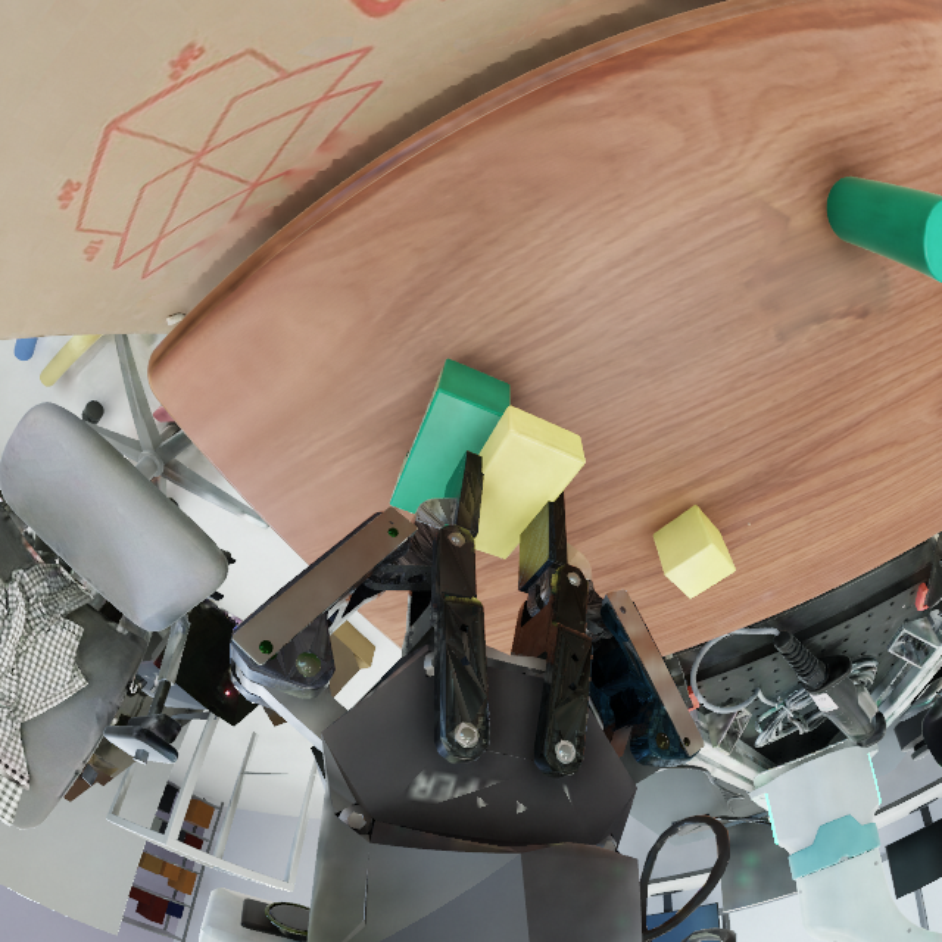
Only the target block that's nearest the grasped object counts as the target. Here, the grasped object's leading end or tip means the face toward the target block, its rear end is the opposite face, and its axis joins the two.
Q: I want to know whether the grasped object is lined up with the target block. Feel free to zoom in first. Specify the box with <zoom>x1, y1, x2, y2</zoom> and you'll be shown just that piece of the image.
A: <zoom>340, 250, 720, 630</zoom>
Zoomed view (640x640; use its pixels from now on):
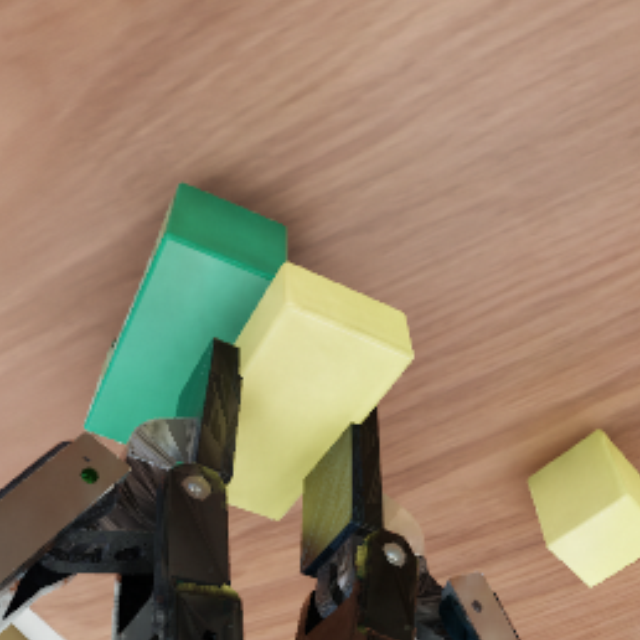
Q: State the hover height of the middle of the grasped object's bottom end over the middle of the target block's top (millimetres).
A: 5.4
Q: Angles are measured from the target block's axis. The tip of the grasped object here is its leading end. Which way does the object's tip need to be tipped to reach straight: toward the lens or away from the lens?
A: Away from the lens, by 7°.
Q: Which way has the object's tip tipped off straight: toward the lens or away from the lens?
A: Toward the lens, by 7°.
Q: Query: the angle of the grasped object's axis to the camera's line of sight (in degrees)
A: 43
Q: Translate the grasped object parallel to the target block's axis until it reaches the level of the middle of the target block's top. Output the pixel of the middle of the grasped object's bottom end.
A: (282, 367)
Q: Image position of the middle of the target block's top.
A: (176, 362)
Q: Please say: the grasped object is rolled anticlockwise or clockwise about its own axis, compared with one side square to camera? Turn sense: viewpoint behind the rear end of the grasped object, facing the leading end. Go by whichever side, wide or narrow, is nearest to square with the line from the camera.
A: clockwise
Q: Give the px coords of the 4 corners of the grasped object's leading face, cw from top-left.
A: (284, 257), (407, 311), (279, 477), (174, 439)
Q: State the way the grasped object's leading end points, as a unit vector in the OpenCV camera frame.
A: [0.09, -0.67, 0.74]
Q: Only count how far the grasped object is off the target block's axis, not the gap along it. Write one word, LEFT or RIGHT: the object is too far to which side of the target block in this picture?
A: RIGHT
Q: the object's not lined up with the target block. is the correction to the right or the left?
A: to the left
